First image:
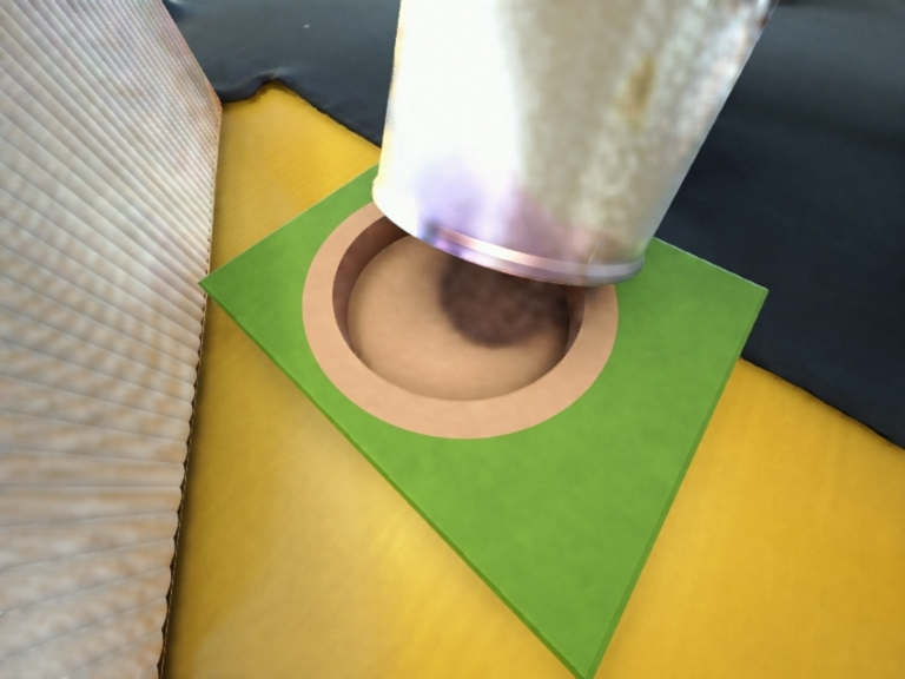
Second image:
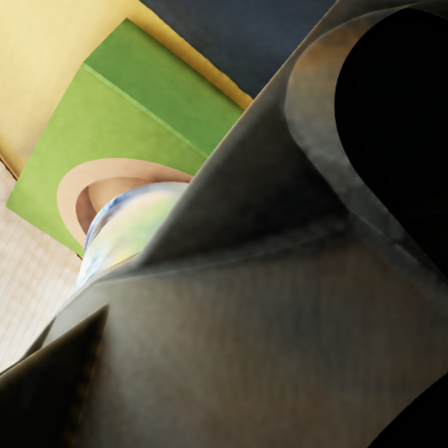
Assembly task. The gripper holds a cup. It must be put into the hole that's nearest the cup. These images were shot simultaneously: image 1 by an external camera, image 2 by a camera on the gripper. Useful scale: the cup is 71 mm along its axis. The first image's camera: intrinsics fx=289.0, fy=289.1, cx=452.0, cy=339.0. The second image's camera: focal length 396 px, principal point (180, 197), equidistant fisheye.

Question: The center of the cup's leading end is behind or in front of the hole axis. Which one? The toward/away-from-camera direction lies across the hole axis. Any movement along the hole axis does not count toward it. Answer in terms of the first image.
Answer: Behind

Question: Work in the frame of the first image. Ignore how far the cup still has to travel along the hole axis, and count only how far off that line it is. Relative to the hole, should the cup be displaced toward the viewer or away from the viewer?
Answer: Toward the viewer

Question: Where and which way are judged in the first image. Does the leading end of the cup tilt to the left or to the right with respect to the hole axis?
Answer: Left

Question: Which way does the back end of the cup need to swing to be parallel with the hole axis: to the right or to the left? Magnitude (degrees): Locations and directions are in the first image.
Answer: Left, 11 deg

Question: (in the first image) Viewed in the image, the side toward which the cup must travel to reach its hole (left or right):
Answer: Left

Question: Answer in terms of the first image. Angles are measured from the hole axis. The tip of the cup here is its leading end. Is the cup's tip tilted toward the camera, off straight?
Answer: Yes.

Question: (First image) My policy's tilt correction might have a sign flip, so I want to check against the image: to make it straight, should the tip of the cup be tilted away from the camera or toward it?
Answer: The tip should be tilted away from the camera.

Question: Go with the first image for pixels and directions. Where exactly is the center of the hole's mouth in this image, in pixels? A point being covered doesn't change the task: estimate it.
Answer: (455, 279)

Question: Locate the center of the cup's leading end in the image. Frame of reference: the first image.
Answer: (504, 218)

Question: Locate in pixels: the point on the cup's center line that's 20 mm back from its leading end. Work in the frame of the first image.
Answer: (534, 121)

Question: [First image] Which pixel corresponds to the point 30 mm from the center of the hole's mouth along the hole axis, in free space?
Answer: (452, 179)

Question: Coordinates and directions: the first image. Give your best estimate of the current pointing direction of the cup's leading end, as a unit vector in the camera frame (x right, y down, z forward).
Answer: [-0.20, 0.75, 0.63]

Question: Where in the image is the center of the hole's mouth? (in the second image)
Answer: (159, 242)

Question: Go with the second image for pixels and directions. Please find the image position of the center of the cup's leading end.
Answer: (178, 267)

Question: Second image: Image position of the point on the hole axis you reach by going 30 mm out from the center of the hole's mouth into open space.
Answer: (132, 309)

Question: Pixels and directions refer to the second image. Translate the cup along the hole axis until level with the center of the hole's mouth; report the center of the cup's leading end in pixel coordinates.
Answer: (189, 235)

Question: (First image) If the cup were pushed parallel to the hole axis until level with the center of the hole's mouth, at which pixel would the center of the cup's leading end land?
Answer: (498, 256)

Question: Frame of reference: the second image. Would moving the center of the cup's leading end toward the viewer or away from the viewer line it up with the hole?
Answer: Away

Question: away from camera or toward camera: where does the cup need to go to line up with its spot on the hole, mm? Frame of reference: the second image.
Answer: away from camera, 11 mm
